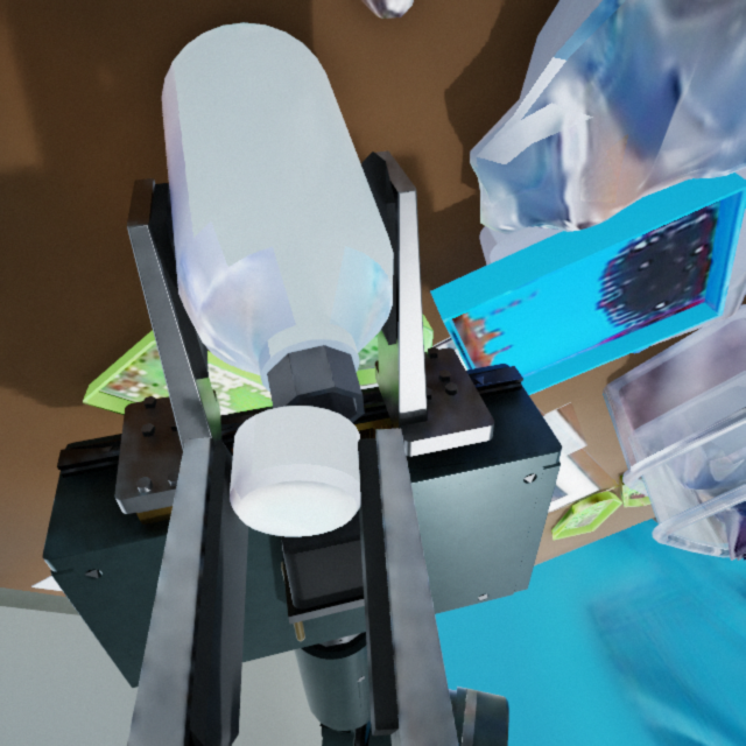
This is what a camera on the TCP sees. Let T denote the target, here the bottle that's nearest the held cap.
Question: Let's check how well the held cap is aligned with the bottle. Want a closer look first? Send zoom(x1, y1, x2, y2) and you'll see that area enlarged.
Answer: zoom(150, 350, 380, 580)
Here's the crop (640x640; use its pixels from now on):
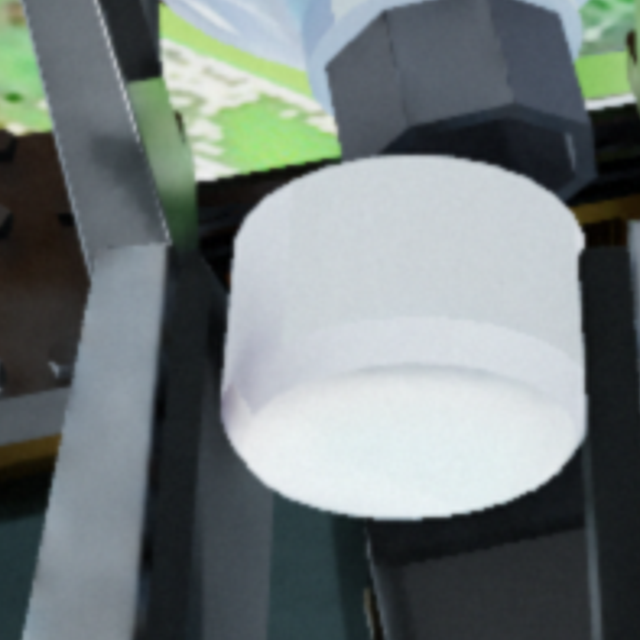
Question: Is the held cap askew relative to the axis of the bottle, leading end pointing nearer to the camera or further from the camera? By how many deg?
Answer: 6° further
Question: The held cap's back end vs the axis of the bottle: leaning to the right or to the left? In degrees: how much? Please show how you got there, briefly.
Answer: Leading end at [412, 260]
10 mm back along its center line: [411, 401]
If it were straight, that would be at [440, 404]
The difference has a component of 27.4 px to the left
At about 17.05 px/mm, that's 27.4 / 17.05 = 1.6 mm
Its back end leans asin(1.6 / 10) = 9° that way, so its leading end points to the right
Answer: 9° left
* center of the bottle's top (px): [475, 179]
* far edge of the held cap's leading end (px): [431, 348]
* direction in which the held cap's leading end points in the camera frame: [-0.08, -0.76, 0.64]
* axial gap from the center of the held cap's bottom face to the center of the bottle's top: 5.1 mm
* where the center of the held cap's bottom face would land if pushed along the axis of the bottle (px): [398, 191]
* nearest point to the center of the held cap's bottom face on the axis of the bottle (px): [490, 246]
